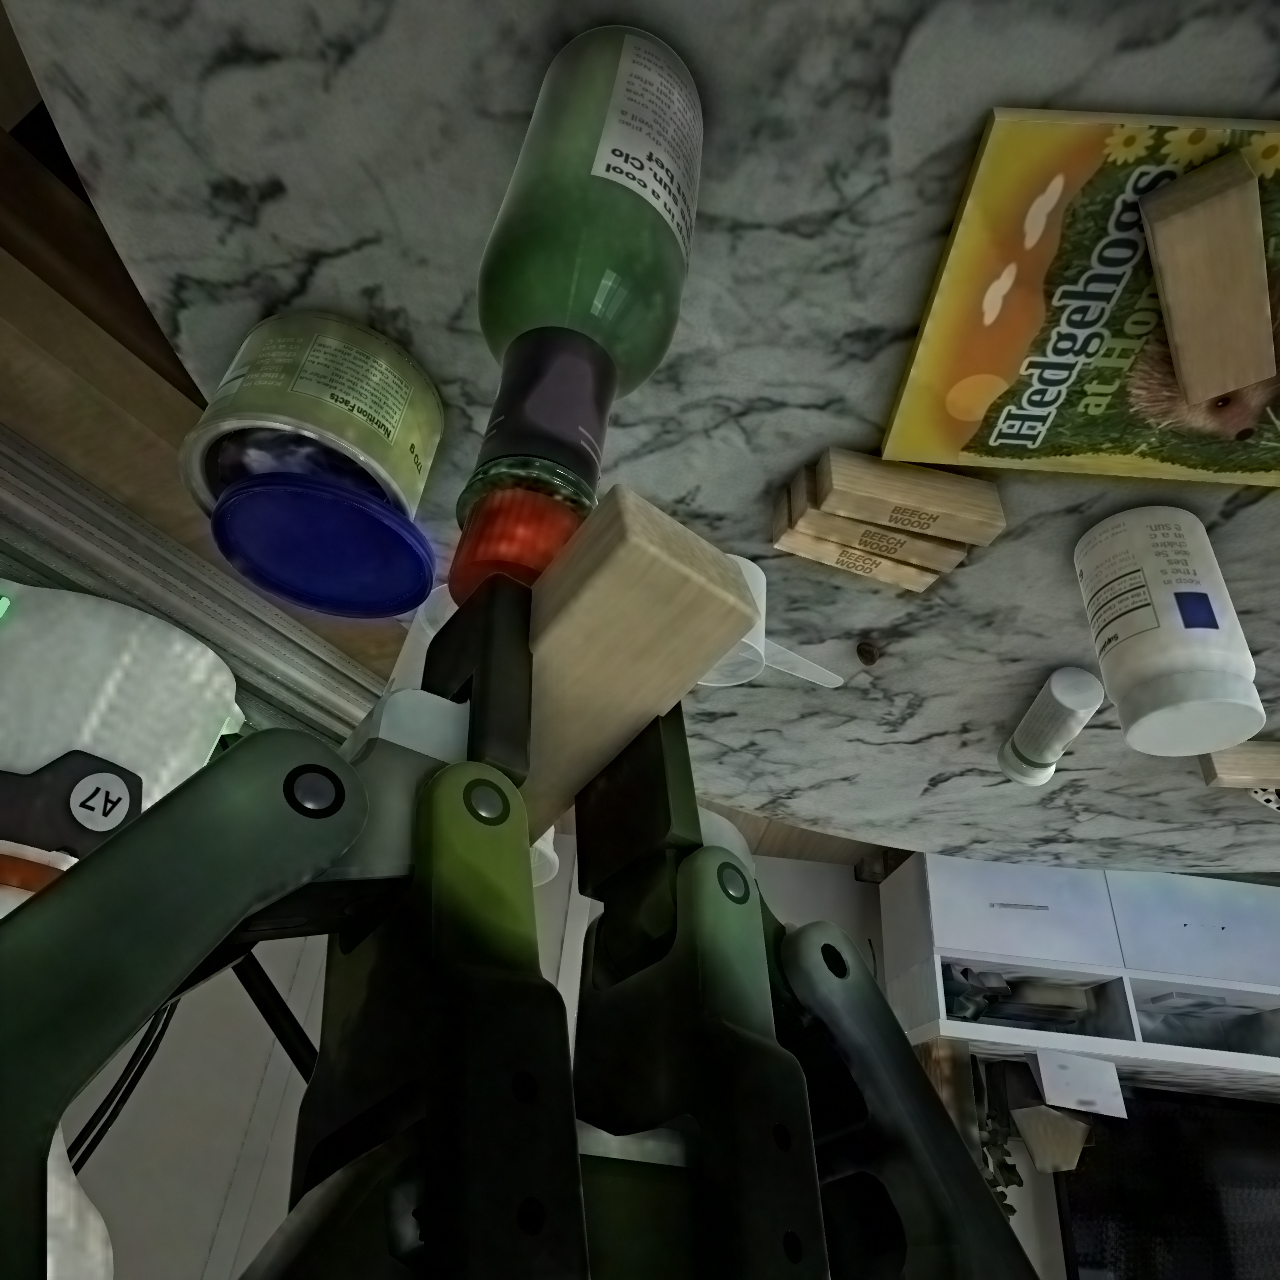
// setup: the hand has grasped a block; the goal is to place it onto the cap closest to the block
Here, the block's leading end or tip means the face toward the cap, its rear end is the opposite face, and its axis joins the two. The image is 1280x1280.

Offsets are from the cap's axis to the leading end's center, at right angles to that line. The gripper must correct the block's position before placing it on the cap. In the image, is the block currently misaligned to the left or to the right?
To the right
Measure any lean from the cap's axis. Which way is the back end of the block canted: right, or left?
It's canted right.
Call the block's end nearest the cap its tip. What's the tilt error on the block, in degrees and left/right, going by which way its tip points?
9° left
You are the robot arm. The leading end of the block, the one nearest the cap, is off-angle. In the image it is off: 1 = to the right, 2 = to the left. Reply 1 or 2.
2
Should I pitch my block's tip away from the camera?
No.
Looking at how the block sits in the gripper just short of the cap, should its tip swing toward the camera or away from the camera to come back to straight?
Its tip should swing 21° toward the camera.
